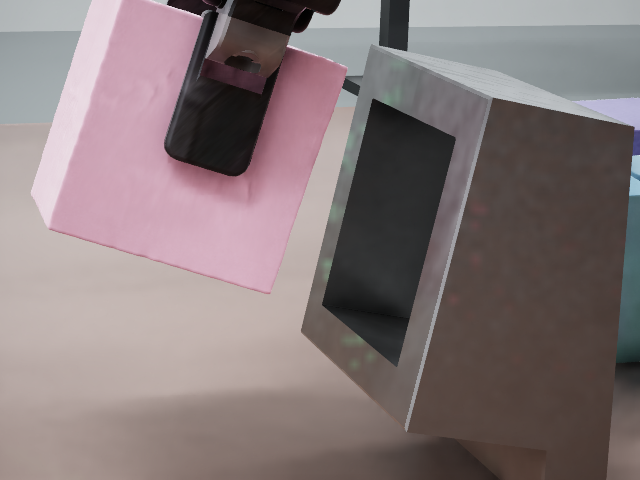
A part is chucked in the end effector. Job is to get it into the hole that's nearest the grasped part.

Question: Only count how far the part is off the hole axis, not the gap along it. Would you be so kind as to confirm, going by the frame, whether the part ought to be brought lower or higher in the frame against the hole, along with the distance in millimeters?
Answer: Lower, 11.5 mm

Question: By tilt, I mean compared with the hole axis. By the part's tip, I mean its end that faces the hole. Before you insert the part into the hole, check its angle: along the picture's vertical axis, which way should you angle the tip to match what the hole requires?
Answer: Up

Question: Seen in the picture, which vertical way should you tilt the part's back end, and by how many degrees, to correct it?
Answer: Down, 6.9°

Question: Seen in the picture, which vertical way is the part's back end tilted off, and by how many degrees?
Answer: Up, 6.9°

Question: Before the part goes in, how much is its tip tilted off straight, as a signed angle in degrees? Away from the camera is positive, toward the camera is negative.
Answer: -6.0°

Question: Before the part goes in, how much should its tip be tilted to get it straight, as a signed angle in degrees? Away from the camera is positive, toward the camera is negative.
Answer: +6.0°

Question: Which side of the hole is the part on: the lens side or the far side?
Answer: the lens side

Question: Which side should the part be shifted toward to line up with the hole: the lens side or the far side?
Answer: the far side
